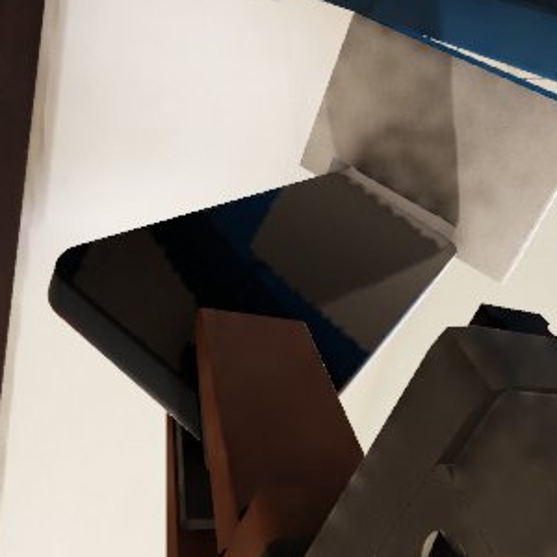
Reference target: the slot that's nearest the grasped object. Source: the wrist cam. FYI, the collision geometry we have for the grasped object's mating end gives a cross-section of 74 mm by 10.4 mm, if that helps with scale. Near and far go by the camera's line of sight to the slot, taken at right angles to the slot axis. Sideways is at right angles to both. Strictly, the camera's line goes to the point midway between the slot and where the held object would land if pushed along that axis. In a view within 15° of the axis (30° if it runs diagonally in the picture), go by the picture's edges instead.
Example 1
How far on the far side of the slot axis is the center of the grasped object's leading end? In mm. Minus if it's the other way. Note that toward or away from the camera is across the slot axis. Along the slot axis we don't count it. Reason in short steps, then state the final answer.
Leading end at x=394, y=214, slot at x=388, y=198
Gap along the axis ≈ 2.5 mm
Pushed straight in, it lands at x=396, y=213
Its miss has a component of 0.5 px closer to the camera
Scale that way ≈ 1.75 px/mm
Offset = 0.5 / 1.75 = 0.3 mm
=> -0.3
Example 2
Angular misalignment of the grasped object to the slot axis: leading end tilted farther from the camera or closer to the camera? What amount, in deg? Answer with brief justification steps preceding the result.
Leading end at x=394, y=214
50 mm back along its center line: x=355, y=237
If it were straight, that would be at x=347, y=239
The difference has a component of 7.8 px closer to the camera
At about 2.01 px/mm, that's 7.8 / 2.01 = 3.9 mm
Its tail end leans asin(3.9 / 50) = 4° that way, so its leading end points farther from the camera
=> 4° farther
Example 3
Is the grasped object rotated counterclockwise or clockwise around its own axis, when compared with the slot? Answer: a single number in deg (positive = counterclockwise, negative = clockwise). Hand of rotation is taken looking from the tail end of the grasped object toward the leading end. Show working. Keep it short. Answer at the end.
Across its leading end, its midline runs from x=344, y=182 to x=447, y=248
Matched to the slot, that would run from x=342, y=186 to x=449, y=245
So it's rolled about 3° clockwise
=> -3
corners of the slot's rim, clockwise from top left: x=333, y=156, x=456, y=225, x=447, y=244, x=326, y=174
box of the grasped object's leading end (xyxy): [340, 174, 452, 256]
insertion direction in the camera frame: [0.47, -0.17, 0.87]
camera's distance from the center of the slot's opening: 26.9 cm
